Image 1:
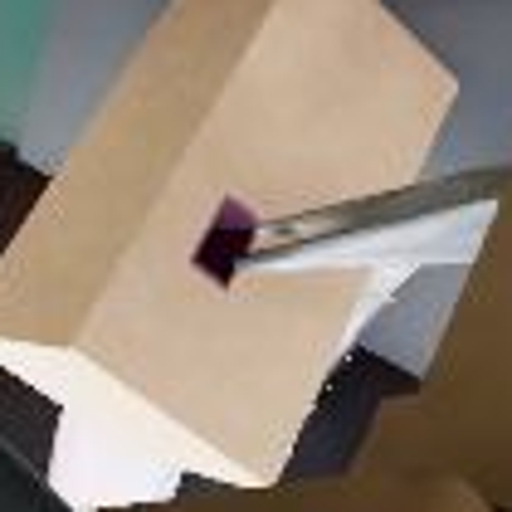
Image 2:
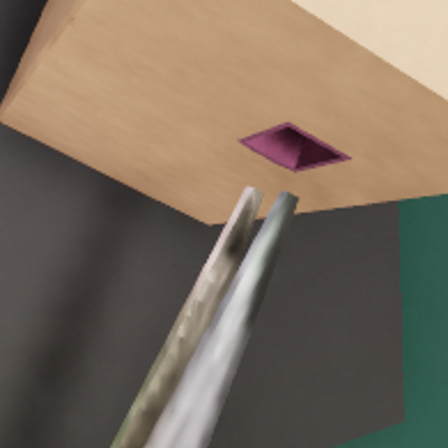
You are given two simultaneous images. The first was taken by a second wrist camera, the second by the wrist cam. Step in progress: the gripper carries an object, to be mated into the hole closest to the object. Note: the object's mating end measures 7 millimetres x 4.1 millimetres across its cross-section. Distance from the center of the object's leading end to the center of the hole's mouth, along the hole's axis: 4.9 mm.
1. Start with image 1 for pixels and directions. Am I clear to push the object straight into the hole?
Not yet. Swing the object's back end 6° down in the image and 4° closer to the camera, pivoting on its leading end. Roll it 11° counterclockwise, as seen from its back end. Then slide it straight in.
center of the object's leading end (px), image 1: x=248, y=246
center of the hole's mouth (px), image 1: x=226, y=242
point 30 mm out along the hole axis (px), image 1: x=367, y=244
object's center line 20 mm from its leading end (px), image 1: x=348, y=232
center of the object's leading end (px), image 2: x=272, y=191
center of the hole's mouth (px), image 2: x=290, y=149
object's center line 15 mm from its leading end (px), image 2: x=210, y=329
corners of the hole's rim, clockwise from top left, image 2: x=243, y=142, x=288, y=126, x=342, y=157, x=292, y=169
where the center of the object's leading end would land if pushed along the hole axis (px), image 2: x=289, y=147
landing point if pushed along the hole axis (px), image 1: x=227, y=246
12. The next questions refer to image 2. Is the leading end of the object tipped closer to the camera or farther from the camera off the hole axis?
closer
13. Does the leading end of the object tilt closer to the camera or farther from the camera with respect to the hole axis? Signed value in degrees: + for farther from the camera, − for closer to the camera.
-6
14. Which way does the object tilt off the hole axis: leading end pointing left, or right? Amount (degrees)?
3° right
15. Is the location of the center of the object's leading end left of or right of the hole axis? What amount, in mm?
0.2 mm left
